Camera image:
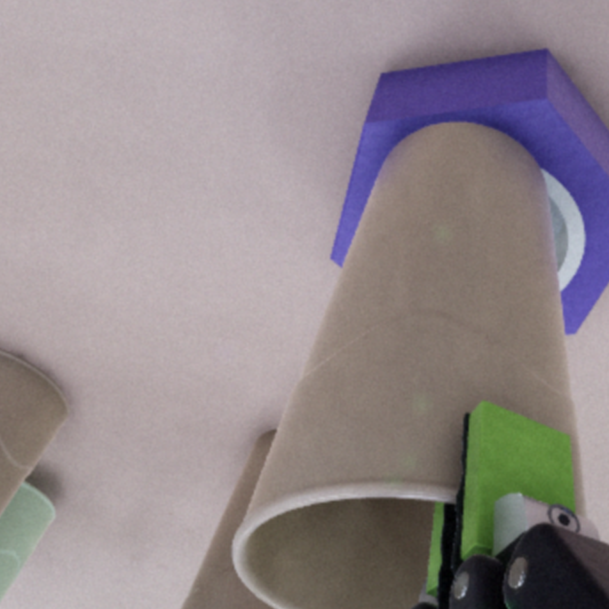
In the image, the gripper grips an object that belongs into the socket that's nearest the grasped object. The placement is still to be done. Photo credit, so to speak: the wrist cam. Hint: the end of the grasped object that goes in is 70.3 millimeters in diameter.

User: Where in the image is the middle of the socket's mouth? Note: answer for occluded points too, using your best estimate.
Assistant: (482, 243)
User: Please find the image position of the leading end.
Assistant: (463, 197)
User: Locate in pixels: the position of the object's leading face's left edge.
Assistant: (378, 186)
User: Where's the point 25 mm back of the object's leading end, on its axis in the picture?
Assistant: (458, 238)
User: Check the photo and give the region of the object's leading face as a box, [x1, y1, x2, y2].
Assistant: [378, 120, 547, 261]
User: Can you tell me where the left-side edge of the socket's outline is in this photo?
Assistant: (397, 232)
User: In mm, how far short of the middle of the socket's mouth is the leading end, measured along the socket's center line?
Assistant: 1.2 mm
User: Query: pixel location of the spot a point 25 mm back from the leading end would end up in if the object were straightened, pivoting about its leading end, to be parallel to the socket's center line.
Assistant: (457, 236)
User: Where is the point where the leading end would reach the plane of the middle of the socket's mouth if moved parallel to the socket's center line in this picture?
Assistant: (463, 195)
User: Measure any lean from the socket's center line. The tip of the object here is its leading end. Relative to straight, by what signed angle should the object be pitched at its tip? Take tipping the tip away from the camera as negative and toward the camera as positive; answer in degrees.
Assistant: -2°
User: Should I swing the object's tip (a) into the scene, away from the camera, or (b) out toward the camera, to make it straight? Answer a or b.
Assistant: a
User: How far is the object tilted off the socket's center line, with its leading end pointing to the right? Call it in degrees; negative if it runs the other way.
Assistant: 0
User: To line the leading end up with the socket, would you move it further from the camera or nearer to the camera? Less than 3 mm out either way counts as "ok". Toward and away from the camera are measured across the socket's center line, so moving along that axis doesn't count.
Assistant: Further
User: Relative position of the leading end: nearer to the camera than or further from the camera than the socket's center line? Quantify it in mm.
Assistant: 21.8 mm nearer
